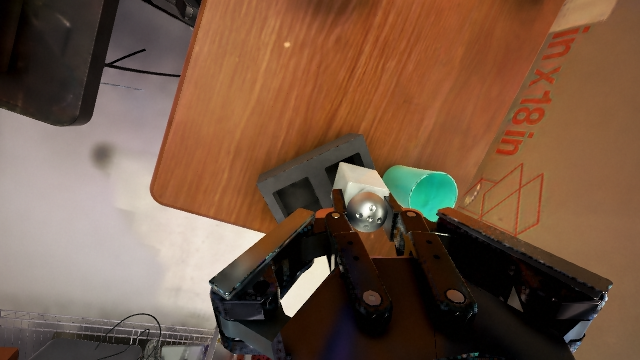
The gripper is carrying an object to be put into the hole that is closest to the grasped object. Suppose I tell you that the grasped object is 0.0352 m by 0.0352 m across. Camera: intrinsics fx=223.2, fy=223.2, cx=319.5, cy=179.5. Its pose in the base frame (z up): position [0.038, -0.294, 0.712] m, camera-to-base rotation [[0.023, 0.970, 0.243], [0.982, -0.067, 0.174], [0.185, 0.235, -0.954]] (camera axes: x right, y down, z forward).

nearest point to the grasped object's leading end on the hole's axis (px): (350, 178)
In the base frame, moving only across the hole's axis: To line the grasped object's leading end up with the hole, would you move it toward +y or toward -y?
-y
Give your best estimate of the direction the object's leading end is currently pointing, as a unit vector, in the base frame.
[0.00, 0.21, -0.98]
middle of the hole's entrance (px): (348, 177)
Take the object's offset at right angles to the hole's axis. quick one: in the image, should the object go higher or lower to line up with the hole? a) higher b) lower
a
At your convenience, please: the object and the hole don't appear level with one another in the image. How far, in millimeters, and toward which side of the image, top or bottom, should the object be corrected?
Toward the top, 5.3 mm
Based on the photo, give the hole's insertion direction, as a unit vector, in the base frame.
[0.00, 0.00, -1.00]
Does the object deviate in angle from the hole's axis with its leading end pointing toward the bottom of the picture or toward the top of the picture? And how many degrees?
0°
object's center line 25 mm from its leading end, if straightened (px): (363, 191)
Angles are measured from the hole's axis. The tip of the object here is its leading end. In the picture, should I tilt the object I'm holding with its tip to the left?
Yes
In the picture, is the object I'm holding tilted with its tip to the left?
No
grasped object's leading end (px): (353, 184)
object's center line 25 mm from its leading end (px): (357, 192)
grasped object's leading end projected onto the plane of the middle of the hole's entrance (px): (351, 182)
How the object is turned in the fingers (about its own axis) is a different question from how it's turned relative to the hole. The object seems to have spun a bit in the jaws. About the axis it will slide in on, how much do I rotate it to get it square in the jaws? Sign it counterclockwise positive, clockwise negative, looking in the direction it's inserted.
15°
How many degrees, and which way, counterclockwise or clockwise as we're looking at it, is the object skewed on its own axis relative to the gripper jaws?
15 degrees clockwise
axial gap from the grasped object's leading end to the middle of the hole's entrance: 6.4 mm
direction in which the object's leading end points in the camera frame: [0.02, -0.24, 0.97]
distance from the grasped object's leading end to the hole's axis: 5.8 mm
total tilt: 12°
